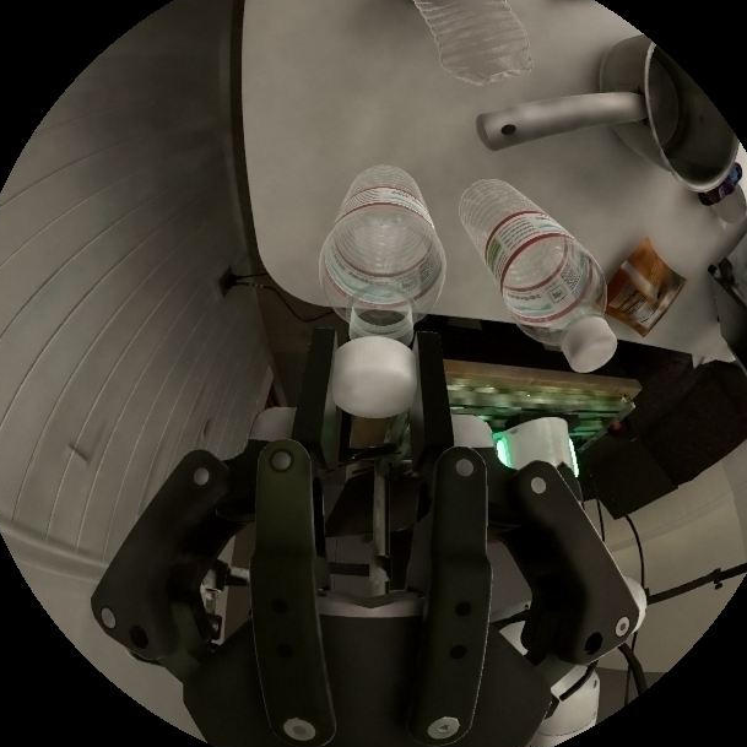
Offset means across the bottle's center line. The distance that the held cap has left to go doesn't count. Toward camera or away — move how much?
1.9 mm away from the camera.

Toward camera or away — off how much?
1.9 mm toward the camera.

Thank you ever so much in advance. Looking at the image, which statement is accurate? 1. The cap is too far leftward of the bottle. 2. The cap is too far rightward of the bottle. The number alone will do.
1
